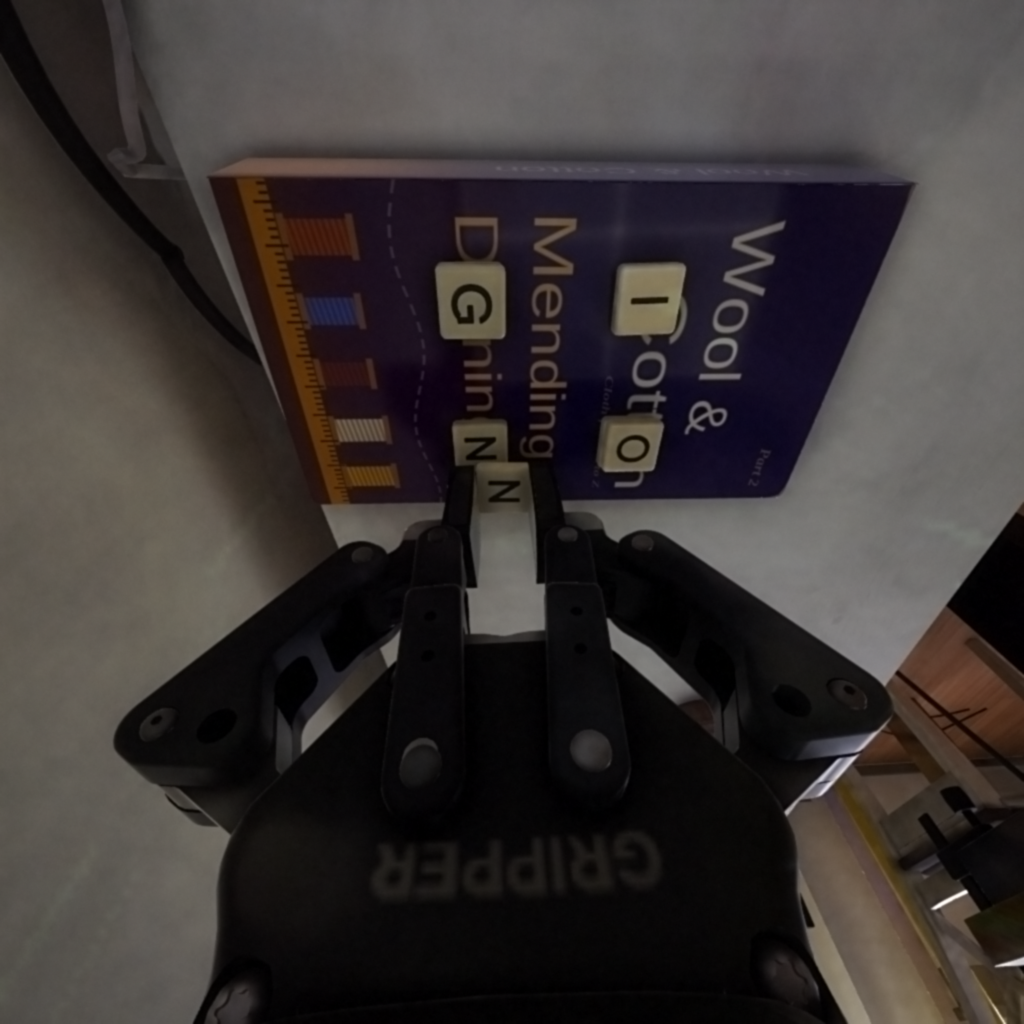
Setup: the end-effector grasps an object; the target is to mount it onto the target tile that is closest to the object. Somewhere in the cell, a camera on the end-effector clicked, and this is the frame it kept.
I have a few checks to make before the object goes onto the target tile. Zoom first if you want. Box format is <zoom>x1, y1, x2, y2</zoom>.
<zoom>420, 370, 600, 550</zoom>
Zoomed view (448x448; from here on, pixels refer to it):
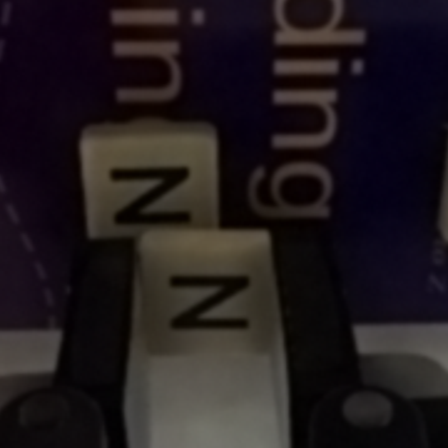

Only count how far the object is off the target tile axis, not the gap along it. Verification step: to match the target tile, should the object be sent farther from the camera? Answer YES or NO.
NO

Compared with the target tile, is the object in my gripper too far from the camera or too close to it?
It's too far from the camera.

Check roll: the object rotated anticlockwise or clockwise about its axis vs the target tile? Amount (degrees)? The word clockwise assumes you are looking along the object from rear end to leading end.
Clockwise, 1 degree

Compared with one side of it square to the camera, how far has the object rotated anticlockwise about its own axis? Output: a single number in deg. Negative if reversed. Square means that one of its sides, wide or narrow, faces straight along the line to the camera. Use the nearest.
-2

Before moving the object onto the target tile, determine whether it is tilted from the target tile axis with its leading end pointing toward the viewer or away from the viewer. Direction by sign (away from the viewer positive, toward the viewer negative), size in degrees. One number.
+1

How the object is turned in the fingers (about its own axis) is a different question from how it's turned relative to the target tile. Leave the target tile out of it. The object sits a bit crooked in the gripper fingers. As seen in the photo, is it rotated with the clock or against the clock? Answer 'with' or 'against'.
with

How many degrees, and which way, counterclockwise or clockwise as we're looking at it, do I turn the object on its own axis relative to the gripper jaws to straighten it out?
3 degrees counterclockwise

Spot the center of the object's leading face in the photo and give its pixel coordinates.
[208, 287]

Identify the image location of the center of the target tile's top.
[151, 197]

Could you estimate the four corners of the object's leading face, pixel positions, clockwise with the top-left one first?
[140, 228], [277, 228], [271, 342], [144, 342]

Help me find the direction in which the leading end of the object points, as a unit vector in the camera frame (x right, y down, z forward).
[-0.04, -0.57, 0.82]

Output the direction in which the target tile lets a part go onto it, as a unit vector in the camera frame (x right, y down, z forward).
[-0.04, -0.58, 0.81]

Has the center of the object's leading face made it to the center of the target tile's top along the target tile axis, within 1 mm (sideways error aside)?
No

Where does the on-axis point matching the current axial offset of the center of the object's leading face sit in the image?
[150, 219]

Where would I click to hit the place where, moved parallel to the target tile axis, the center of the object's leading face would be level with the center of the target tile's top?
[207, 264]
